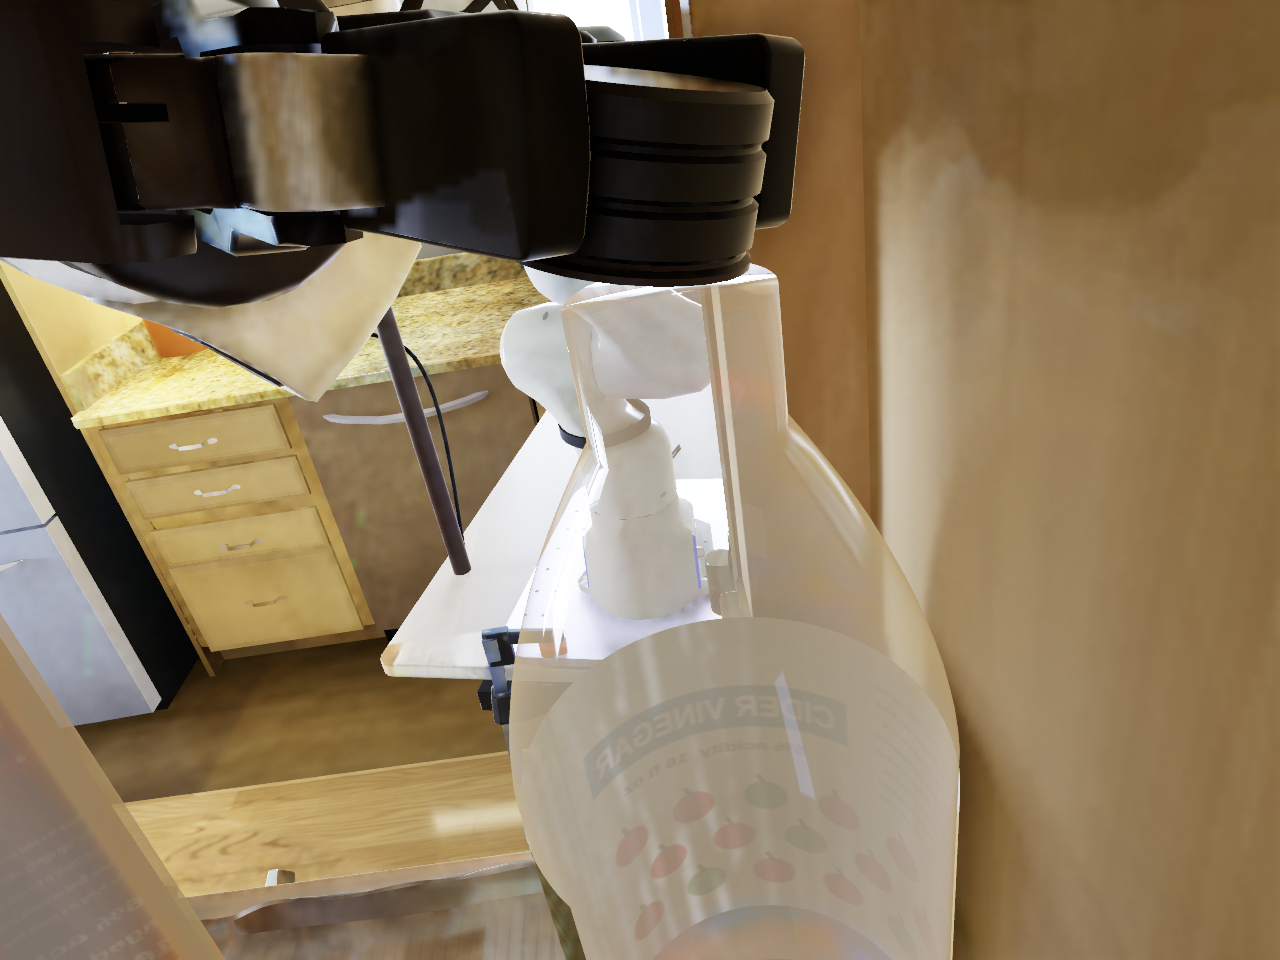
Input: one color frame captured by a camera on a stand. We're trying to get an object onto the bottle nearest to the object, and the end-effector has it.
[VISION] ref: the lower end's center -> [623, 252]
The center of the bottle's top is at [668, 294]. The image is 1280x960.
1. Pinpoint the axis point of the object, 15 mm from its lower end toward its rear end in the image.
[634, 115]
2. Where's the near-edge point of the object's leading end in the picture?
[626, 287]
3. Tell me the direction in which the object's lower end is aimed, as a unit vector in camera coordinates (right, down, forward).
[-0.09, 0.88, 0.47]
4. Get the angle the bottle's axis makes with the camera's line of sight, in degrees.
72°
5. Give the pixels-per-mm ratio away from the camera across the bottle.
2.7
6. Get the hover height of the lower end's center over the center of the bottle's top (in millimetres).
4.2 mm
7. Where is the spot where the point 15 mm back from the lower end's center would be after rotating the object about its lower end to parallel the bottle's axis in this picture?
[601, 116]
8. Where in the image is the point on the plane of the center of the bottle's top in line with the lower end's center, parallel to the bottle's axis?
[629, 286]
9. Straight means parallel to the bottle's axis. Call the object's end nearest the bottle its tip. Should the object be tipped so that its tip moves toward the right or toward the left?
Its tip should move toward the right.
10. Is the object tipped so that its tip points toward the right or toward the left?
Its tip points toward the left.
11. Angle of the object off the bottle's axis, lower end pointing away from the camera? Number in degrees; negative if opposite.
-1
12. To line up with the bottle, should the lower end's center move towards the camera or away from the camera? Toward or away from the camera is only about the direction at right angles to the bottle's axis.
towards
